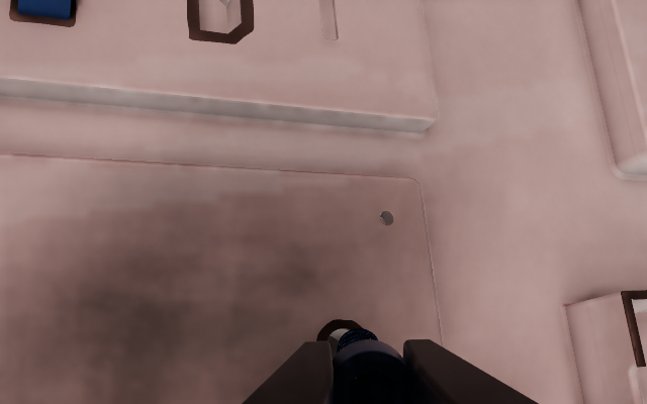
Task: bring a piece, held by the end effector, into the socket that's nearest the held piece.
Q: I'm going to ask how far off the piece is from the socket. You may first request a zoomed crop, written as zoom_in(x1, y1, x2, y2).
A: zoom_in(250, 104, 550, 404)
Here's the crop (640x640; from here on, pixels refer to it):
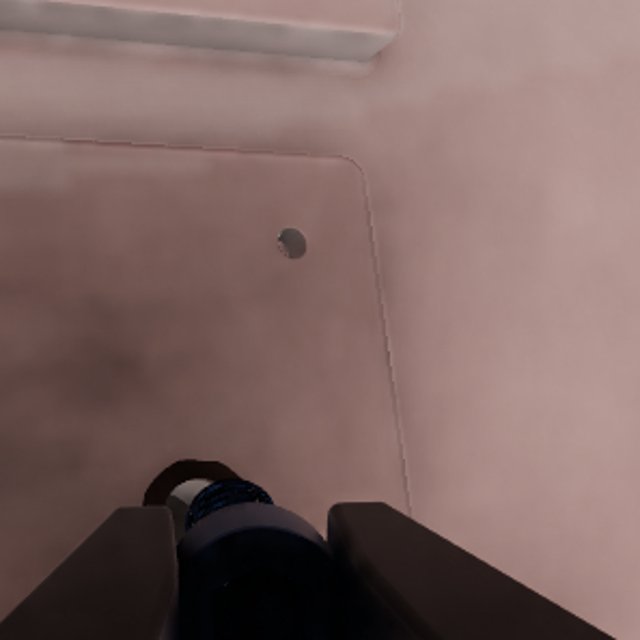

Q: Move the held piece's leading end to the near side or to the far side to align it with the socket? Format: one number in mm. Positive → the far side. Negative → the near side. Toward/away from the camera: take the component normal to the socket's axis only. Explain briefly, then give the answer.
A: Leading end at (231, 523), socket at (203, 524)
Gap along the axis ≈ 16.0 mm
Pushed straight in, it lands at (158, 544)
Its miss has a component of 48.1 px to the near side
Scale that way ≈ 9.47 px/mm
Offset = 48.1 / 9.47 = 5.1 mm
Final answer: 5.1

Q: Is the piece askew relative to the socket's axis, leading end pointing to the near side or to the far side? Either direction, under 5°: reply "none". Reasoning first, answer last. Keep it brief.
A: Leading end at (231, 523)
20 mm back along its center line: (251, 586)
If it were straight, that would be at (348, 489)
The difference has a component of 103.8 px to the near side
At about 11.93 px/mm, that's 103.8 / 11.93 = 8.7 mm
Its back end leans asin(8.7 / 20) = 26° that way, so its leading end points to the far side
Final answer: Far side

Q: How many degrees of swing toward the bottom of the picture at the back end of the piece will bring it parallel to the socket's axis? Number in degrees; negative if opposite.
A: -13

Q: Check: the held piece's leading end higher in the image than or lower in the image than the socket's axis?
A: Lower
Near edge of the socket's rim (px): (162, 536)
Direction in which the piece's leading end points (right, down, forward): [-0.02, -0.02, 1.00]
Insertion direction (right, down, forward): [-0.39, 0.31, 0.87]
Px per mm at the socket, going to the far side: 9.3
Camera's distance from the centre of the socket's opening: 14.8 cm
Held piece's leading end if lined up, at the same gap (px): (279, 501)
